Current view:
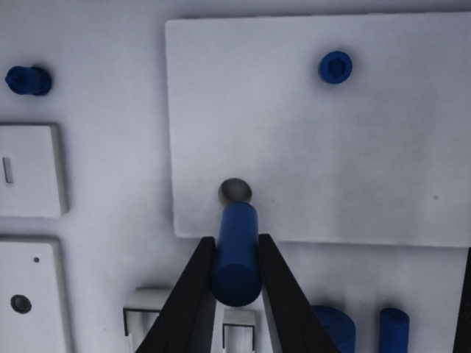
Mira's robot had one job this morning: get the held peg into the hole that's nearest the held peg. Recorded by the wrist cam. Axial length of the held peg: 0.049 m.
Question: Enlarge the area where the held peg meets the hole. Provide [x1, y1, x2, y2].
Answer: [160, 110, 350, 300]
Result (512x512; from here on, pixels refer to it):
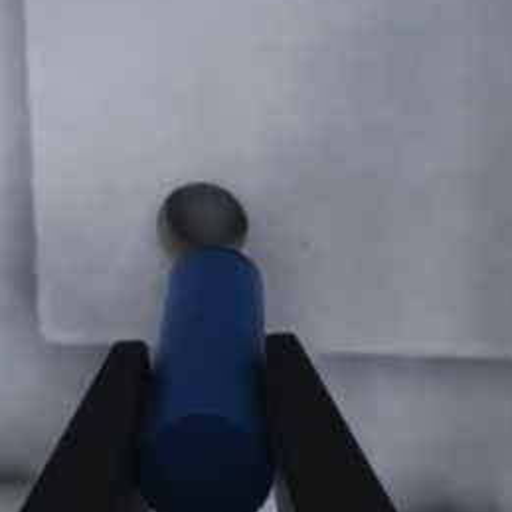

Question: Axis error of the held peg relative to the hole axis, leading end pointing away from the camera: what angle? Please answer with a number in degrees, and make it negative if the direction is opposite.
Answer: -5

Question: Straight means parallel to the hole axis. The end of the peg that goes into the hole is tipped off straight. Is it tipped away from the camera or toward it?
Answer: toward

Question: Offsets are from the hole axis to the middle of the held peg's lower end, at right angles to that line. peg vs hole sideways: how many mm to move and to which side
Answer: 5.4 mm, left

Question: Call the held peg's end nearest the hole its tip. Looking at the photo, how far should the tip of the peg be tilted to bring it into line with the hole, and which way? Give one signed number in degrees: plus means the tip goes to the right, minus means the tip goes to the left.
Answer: 5°

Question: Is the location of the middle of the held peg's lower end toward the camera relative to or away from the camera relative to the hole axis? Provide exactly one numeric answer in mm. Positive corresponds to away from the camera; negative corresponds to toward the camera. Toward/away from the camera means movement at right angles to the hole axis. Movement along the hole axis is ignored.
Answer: +3.1

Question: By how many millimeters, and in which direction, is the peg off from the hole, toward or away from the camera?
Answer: 3.1 mm away from the camera
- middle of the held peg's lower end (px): (215, 289)
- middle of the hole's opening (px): (201, 227)
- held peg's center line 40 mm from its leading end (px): (206, 431)
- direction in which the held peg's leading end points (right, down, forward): [0.04, -0.33, 0.94]
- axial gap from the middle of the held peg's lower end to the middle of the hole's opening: 20.8 mm
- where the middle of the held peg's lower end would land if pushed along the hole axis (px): (224, 251)
